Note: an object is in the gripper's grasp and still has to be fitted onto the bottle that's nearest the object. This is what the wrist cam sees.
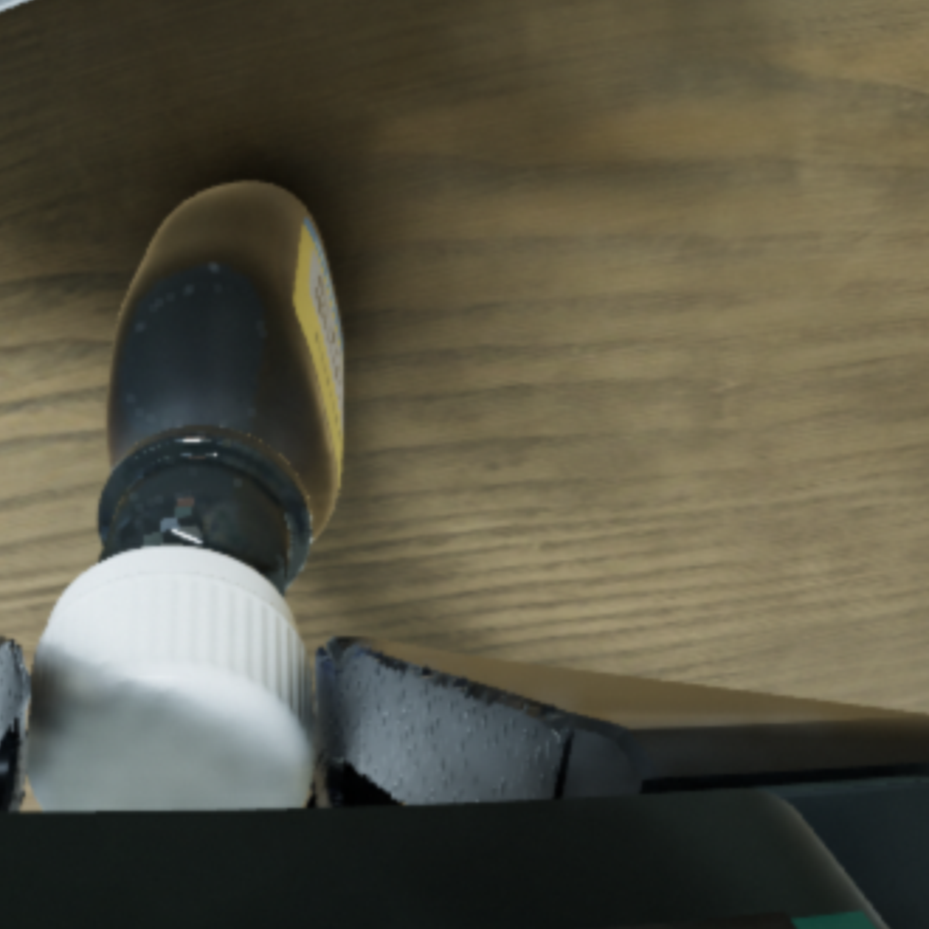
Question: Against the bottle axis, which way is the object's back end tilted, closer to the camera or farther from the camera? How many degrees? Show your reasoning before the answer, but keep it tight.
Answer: If it were straight, the object would be seen about 40° from end-on
It's seen about 39° from end-on
Its back end leans 40 - 39 = 1° closer to the camera, so its leading end points farther from the camera
Answer: Closer, 1 degree
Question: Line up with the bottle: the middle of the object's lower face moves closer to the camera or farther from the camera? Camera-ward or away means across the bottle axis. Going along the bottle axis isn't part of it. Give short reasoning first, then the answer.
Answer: Leading end at (172, 648), bottle at (188, 595)
Gap along the axis ≈ 13.4 mm
Pushed straight on, it lands at (188, 580)
Its miss has a component of 15.5 px closer to the camera
Scale that way ≈ 6.44 px/mm
Offset = 15.5 / 6.44 = 2.4 mm
Answer: Farther
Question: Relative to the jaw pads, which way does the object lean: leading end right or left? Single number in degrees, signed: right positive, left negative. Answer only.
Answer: 1
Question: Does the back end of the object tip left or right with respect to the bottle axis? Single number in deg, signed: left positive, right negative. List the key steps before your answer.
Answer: Leading end at (172, 648)
20 mm back along its center line: (169, 773)
If it were straight, that would be at (143, 772)
The difference has a component of 25.6 px right
At about 9.91 px/mm, that's 25.6 / 9.91 = 2.6 mm
Its back end leans asin(2.6 / 20) = 7° that way, so its leading end points left
Answer: -7
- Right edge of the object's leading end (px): (295, 666)
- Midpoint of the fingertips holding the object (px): (172, 685)
